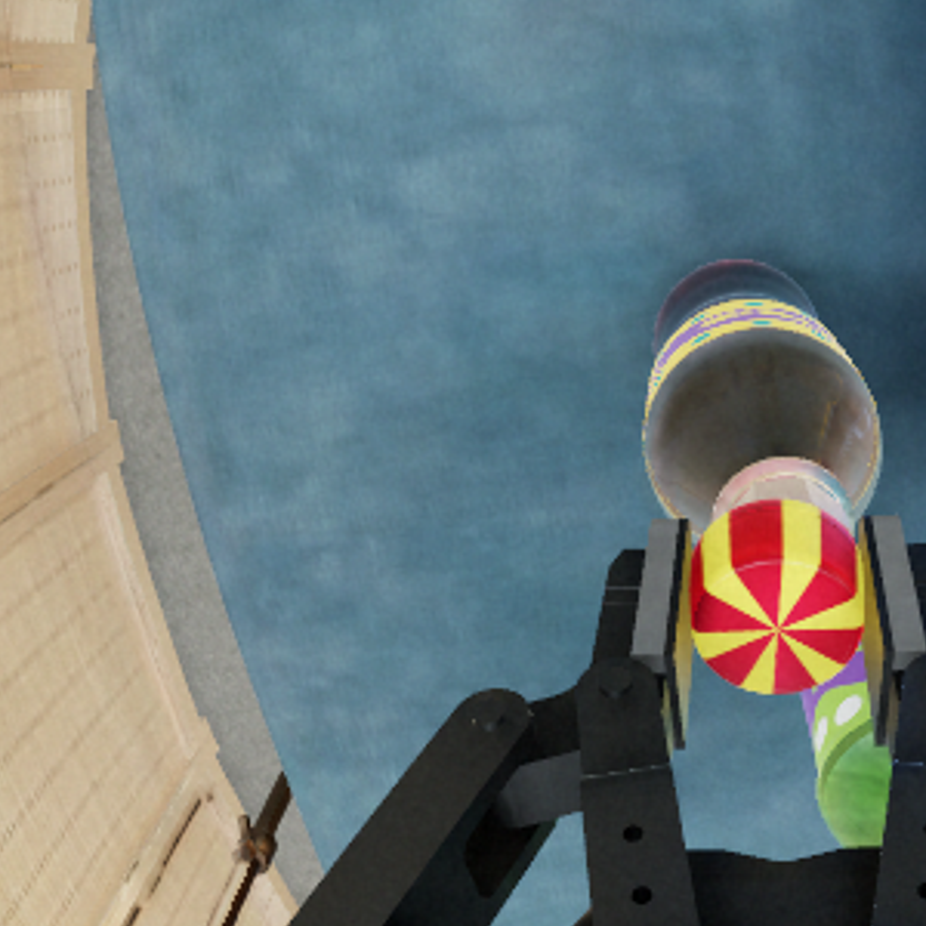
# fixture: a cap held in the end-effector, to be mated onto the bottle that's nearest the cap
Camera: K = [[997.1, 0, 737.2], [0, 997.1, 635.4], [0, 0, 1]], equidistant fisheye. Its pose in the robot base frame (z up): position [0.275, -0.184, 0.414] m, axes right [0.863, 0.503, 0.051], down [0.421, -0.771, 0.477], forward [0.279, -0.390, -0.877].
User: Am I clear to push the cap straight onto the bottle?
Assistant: No. Tilt the cap's rear end 5° to the right and 5° nearer to the camera, pivoting on its leading end. Move the cap 3 mm to the right and 3 mm further from the camera. Then push it straight on.

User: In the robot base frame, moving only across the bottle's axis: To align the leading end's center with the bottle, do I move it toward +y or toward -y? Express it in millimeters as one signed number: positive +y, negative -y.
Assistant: 0

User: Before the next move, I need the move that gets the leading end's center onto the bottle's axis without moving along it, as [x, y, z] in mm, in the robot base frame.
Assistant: [4.5, 0.1, 0.0]

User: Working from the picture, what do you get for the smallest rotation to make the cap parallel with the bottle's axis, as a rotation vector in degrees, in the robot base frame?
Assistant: [-8, 0, 0]

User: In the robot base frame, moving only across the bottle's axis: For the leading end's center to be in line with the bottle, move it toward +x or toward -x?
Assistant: +x

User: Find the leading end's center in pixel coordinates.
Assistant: (776, 574)

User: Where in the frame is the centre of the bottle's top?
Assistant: (792, 564)

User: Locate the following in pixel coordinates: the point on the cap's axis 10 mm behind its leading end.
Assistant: (777, 604)

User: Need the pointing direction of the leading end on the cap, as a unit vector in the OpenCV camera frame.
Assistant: [0.02, -0.57, 0.82]

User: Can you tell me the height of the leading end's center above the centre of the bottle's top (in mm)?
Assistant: 9

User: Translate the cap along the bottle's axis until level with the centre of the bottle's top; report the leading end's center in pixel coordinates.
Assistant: (772, 554)
